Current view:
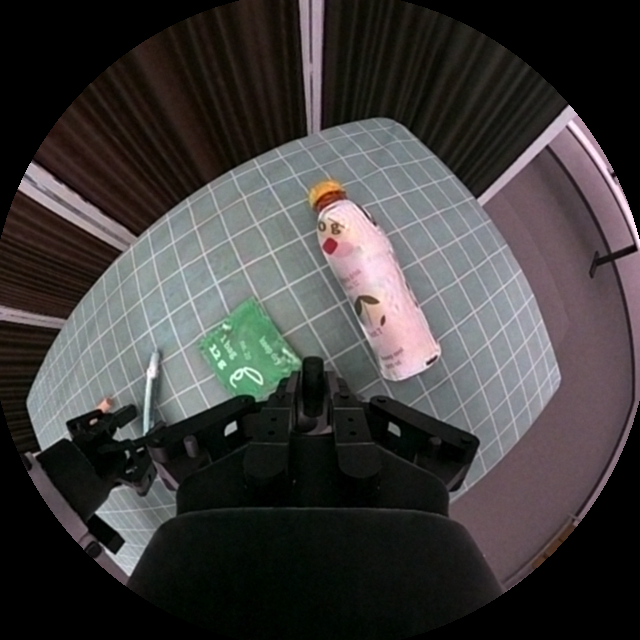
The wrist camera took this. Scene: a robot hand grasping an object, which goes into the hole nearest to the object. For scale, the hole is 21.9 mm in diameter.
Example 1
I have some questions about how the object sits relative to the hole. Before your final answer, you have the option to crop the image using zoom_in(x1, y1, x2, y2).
zoom_in(270, 340, 380, 450)
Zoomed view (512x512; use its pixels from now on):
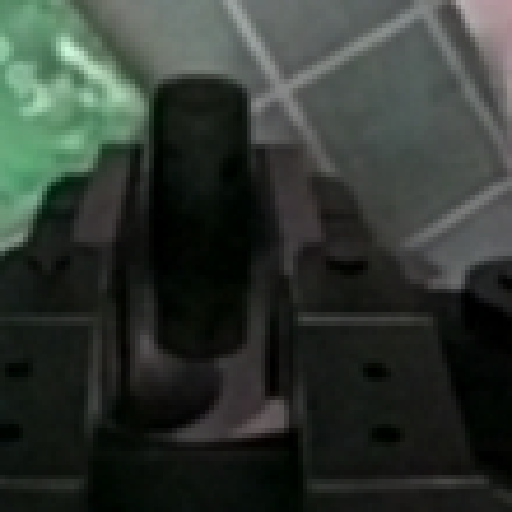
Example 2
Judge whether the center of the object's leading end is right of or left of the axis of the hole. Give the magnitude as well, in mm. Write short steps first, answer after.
Leading end at (200, 328), hole at (156, 382)
Gap along the axis ≈ 13.6 mm
Pushed straight in, it lands at (203, 382)
Its miss has a component of 47.3 px right
Scale that way ≈ 6.07 px/mm
Offset = 47.3 / 6.07 = 7.8 mm
Answer: right, 7.8 mm
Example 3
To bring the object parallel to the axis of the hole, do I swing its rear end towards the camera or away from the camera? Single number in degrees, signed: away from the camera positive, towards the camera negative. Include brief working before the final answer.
Leading end at (200, 328)
30 mm back along its center line: (199, 166)
If it were straight, that would be at (192, 185)
The difference has a component of 20.8 px away from the camera
At about 4.5 px/mm, that's 20.8 / 4.5 = 4.6 mm
Its rear end leans asin(4.6 / 30) = 9° that way, so its leading end points towards the camera
Answer: -9
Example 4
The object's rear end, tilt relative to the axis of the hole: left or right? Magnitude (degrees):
right, 2°
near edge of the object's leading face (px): (204, 361)
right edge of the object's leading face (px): (252, 326)
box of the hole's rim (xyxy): [89, 334, 223, 434]
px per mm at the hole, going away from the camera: 4.5
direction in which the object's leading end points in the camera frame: [-0.01, 0.96, 0.28]
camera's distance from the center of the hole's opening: 18.0 cm
